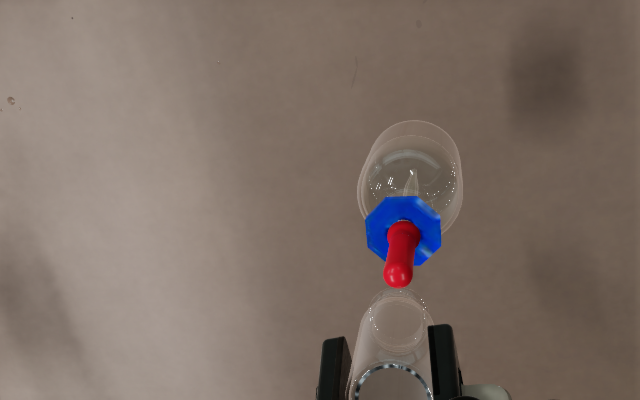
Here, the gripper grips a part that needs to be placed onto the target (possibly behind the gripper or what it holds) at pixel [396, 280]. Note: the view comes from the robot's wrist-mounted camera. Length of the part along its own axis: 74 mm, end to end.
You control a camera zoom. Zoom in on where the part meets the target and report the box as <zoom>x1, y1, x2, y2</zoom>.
<zoom>350, 200, 530, 380</zoom>
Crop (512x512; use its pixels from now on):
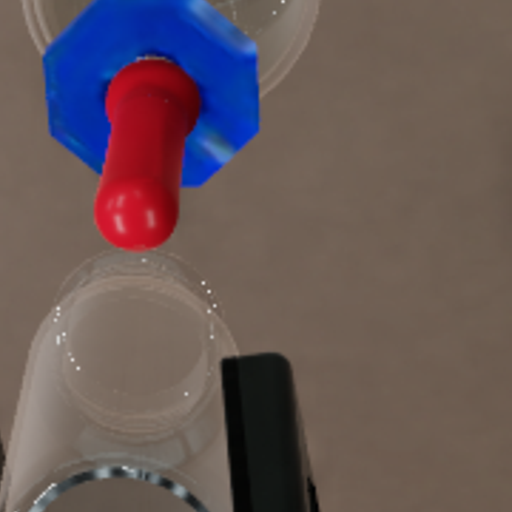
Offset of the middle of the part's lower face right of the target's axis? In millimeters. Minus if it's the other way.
2.6
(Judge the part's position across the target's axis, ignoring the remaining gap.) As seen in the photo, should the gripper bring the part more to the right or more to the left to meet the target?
It should bring it more to the left.
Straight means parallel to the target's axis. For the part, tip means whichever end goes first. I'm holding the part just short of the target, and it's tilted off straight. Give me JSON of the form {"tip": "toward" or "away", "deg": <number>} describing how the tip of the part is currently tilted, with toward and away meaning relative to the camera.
{"tip": "away", "deg": 13}
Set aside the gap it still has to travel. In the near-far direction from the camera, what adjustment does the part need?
Move it farther from the camera.
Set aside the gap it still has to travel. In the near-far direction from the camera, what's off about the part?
It's too near the camera.
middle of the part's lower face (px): [137, 328]
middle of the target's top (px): [133, 227]
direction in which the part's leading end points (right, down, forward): [0.13, -0.17, 0.98]
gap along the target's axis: 30.0 mm
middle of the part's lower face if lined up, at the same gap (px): [116, 338]
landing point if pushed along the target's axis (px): [152, 217]
